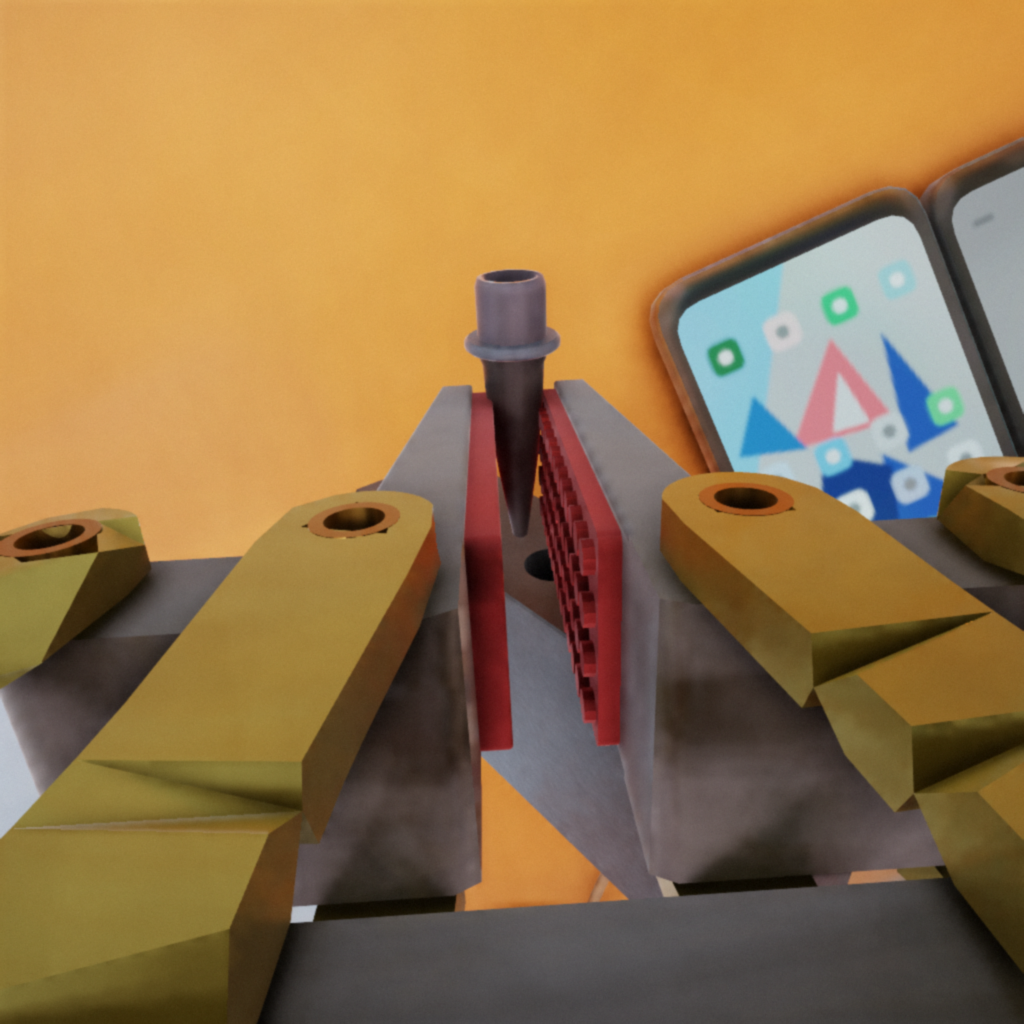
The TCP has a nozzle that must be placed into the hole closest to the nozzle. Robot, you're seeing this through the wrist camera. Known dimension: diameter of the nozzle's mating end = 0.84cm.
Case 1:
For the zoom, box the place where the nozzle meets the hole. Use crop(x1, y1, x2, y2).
crop(340, 340, 720, 720)
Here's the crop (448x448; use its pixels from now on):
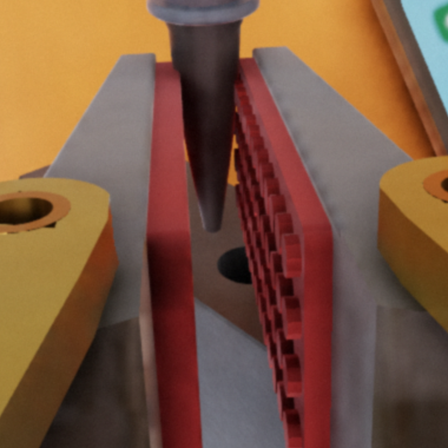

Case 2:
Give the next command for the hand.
Shift the nozzle 5.4 mm right and 4.0 mm to the far side. Then guide it straight in.

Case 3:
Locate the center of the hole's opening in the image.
(250, 264)

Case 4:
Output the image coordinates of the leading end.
(212, 229)

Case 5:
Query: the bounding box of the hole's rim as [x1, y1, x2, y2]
[216, 246, 283, 284]

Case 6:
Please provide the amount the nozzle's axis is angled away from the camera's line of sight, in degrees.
57

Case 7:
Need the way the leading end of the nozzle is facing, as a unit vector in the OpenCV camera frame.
[0.04, 0.86, 0.51]

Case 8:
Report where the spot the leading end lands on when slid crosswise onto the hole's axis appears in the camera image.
(250, 214)

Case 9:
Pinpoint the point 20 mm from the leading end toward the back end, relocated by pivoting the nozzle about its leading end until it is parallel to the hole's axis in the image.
(209, 98)

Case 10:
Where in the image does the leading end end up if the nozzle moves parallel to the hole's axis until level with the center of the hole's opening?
(214, 280)
